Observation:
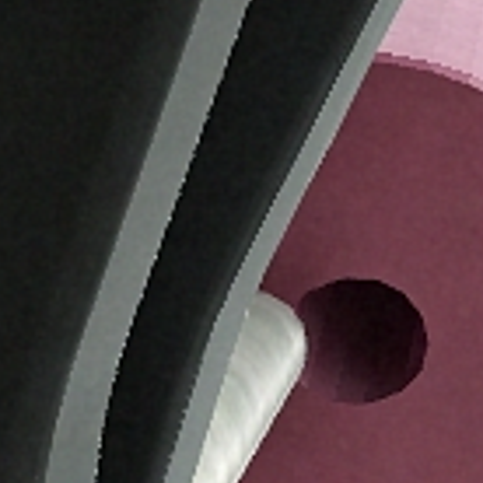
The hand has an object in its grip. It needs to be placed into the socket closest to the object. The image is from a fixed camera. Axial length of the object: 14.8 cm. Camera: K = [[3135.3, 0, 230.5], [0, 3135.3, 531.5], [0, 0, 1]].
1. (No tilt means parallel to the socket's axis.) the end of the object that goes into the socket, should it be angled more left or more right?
left

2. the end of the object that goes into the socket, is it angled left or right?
right

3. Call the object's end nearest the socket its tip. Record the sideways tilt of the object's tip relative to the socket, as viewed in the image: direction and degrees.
Right, 7.4°

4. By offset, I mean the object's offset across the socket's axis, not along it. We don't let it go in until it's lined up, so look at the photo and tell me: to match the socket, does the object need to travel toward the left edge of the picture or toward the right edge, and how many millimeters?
Toward the right edge, 6 mm

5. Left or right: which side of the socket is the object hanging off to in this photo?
left
